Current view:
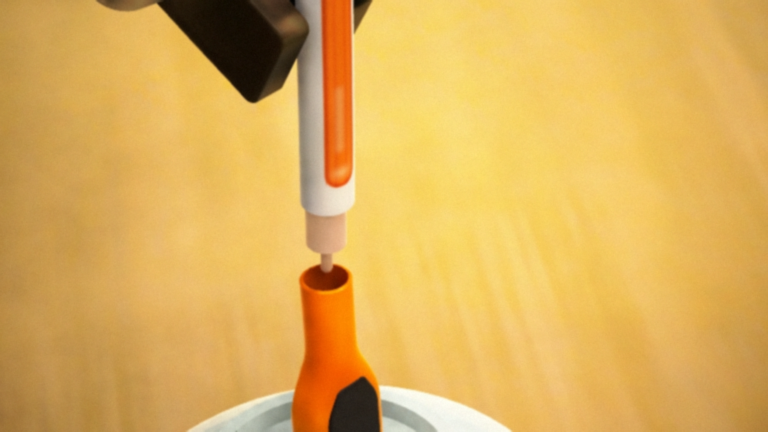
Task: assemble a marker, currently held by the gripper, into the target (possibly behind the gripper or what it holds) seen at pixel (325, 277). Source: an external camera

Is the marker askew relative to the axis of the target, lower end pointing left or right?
left

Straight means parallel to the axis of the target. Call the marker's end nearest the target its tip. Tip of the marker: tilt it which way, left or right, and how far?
2° to the right

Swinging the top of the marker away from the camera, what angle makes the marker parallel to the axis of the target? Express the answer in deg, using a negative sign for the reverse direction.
3

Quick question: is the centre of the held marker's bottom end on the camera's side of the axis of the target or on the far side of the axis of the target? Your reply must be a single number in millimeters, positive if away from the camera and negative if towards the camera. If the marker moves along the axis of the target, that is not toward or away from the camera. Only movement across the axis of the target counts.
0.1
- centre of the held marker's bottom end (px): [326, 271]
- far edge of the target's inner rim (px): [324, 264]
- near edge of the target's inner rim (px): [326, 290]
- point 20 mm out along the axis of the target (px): [319, 191]
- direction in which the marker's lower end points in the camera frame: [0.00, 0.80, 0.60]
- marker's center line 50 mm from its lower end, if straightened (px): [309, 47]
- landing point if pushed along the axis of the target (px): [327, 277]
